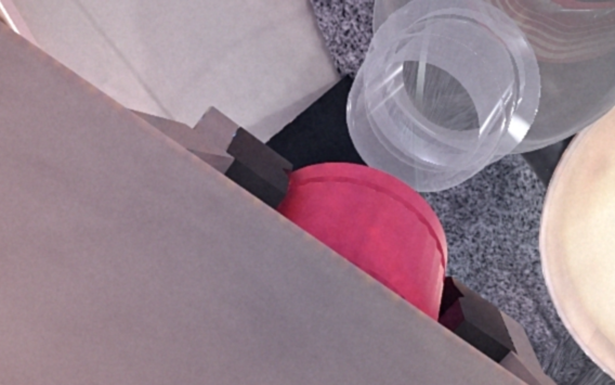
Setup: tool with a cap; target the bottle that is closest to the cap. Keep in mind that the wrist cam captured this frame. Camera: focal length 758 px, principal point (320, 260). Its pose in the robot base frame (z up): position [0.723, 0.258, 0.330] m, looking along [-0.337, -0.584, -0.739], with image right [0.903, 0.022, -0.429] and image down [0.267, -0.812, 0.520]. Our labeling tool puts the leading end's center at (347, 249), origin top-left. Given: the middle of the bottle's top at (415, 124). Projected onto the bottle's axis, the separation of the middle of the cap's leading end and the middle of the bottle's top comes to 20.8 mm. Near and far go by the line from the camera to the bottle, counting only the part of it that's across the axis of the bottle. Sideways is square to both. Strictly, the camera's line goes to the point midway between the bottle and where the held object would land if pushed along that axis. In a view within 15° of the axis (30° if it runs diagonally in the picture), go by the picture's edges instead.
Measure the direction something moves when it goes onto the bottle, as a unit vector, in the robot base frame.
[0.00, 0.00, -1.00]
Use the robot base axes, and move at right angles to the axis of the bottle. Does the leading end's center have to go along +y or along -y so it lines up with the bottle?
+y
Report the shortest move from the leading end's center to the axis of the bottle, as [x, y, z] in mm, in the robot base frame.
[2.6, 13.1, 0.0]
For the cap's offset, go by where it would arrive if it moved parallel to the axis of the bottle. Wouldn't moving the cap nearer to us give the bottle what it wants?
Yes
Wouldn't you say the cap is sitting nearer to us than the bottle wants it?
No
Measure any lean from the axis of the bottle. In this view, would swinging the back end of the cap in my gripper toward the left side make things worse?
No
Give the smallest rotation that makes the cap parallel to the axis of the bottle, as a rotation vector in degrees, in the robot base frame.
[-2, -14, 0]
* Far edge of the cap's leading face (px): (300, 307)
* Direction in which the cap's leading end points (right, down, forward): [0.20, -0.60, 0.77]
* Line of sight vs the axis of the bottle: 30 deg
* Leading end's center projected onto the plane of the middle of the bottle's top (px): (394, 189)
